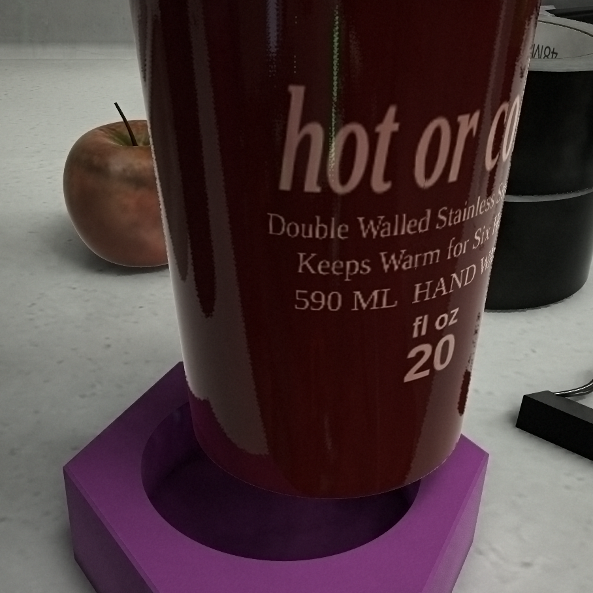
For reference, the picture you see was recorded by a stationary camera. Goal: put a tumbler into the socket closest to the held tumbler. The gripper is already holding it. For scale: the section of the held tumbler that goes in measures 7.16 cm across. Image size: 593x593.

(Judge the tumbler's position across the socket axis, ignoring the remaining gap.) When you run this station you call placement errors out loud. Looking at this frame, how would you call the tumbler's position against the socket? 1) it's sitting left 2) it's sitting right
2

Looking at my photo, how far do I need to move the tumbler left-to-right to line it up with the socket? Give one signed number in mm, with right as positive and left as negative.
-11.3 mm

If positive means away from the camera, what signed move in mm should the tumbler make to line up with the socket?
-1.4 mm

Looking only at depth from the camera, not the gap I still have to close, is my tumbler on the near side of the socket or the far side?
It's on the far side.

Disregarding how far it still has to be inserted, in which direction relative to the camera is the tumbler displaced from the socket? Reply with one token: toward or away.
away

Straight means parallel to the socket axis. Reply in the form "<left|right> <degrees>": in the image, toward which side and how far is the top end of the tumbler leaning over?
left 2

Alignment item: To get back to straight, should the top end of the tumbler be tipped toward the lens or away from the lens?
The top end should be tipped 3° toward the lens.

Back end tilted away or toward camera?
away
